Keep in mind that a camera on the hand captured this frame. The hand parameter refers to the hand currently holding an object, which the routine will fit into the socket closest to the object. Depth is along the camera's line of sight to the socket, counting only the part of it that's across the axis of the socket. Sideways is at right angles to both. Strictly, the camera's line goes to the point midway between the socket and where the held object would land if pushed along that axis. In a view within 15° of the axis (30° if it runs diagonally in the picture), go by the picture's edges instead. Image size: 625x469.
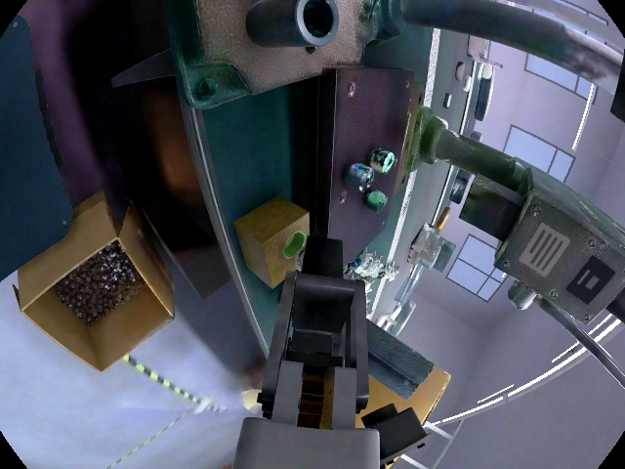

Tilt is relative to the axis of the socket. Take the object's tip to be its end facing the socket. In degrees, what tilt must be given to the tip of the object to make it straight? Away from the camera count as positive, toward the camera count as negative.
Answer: +4°

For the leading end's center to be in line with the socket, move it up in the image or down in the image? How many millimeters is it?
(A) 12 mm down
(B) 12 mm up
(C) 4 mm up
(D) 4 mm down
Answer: C

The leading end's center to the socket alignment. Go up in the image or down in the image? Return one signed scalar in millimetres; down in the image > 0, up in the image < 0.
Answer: -4

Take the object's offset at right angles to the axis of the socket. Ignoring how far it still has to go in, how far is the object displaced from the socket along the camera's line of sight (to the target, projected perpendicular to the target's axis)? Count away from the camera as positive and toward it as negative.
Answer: -4 mm

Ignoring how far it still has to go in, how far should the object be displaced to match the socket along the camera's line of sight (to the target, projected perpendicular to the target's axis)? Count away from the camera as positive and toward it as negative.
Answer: +4 mm
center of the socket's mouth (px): (294, 244)
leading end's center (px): (299, 254)
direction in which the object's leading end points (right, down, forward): [-0.78, -0.45, 0.44]

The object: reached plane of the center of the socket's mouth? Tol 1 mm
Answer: no
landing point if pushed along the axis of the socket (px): (289, 247)
